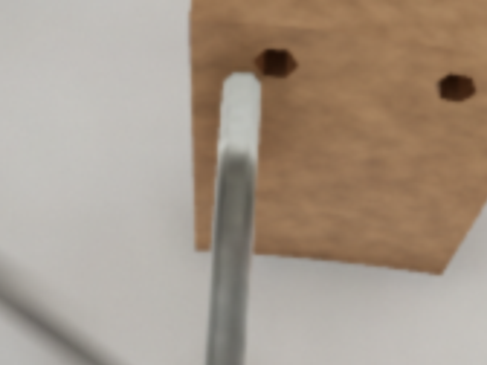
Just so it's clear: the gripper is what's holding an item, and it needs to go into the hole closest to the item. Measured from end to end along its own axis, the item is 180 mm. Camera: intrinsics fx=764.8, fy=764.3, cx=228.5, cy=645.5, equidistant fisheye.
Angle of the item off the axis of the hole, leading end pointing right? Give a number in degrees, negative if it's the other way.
0

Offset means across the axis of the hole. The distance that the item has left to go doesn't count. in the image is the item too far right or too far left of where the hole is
too far left

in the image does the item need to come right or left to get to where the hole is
right

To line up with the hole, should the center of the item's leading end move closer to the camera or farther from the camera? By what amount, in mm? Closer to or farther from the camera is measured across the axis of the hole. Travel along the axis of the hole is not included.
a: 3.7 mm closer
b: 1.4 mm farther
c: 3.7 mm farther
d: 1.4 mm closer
a

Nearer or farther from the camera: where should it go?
nearer
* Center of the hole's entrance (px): [276, 63]
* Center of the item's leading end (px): [242, 82]
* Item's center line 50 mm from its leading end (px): [225, 325]
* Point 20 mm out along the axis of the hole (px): [271, 147]
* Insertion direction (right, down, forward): [0.06, -1.00, 0.01]
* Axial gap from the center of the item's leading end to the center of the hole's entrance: 2.0 mm
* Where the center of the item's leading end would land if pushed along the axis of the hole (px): [243, 75]
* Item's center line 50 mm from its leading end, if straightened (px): [224, 328]
